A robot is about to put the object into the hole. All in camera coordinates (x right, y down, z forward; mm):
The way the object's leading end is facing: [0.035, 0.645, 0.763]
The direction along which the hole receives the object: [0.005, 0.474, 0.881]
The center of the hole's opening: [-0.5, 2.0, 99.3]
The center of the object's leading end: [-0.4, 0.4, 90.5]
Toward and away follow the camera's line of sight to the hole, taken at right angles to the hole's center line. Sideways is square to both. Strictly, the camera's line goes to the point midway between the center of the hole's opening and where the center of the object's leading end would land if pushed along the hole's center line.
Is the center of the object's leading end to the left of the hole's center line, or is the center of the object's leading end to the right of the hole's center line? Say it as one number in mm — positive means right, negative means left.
0.1

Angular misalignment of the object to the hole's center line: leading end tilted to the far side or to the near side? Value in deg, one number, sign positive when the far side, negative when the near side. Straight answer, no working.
-12

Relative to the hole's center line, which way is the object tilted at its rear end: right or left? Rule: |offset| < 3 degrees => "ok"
ok

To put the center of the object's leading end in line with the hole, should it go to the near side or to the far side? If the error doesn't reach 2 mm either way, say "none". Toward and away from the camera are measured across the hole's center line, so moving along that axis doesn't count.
Far side
